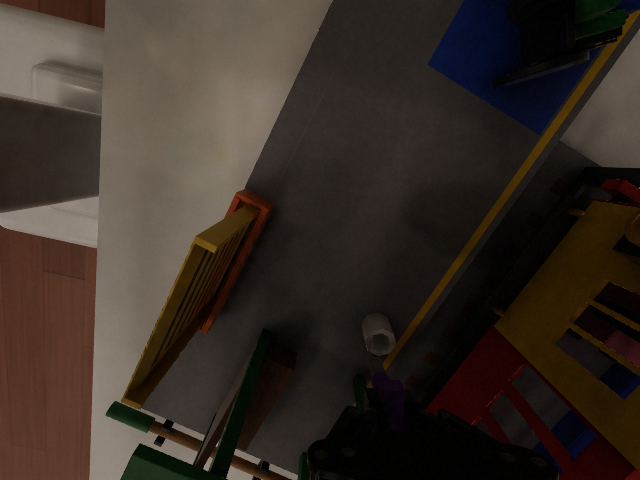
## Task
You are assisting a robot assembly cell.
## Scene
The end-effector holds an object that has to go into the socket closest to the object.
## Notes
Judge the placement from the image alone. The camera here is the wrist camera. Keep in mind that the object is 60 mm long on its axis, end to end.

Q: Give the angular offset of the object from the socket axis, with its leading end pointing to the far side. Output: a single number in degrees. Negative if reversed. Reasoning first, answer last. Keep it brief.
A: Leading end at x=373, y=360
50 mm back along its center line: x=389, y=408
If it were straight, that would be at x=387, y=417
The difference has a component of 8.3 px to the near side
At about 1.44 px/mm, that's 8.3 / 1.44 = 5.8 mm
Its rear end leans asin(5.8 / 50) = 7° that way, so its leading end points to the far side
Final answer: 7

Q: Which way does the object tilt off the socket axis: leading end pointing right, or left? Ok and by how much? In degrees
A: 3° left

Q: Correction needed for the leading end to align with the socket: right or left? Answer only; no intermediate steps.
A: right

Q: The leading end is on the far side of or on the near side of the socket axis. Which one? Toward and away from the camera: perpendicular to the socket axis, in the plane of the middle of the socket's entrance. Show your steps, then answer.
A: Leading end at x=373, y=360, socket at x=380, y=342
Gap along the axis ≈ 7.9 mm
Pushed straight in, it lands at x=372, y=353
Its miss has a component of 9.1 px to the far side
Scale that way ≈ 1.16 px/mm
Offset = 9.1 / 1.16 = 7.8 mm
Final answer: far side

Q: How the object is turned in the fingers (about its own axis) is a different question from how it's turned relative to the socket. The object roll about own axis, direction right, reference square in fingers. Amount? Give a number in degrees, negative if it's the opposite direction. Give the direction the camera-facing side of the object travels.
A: -2
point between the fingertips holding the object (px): x=386, y=405
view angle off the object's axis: 31°
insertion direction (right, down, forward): [0.02, -0.26, 0.96]
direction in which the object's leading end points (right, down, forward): [0.01, -0.14, 0.99]
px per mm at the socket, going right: 1.4
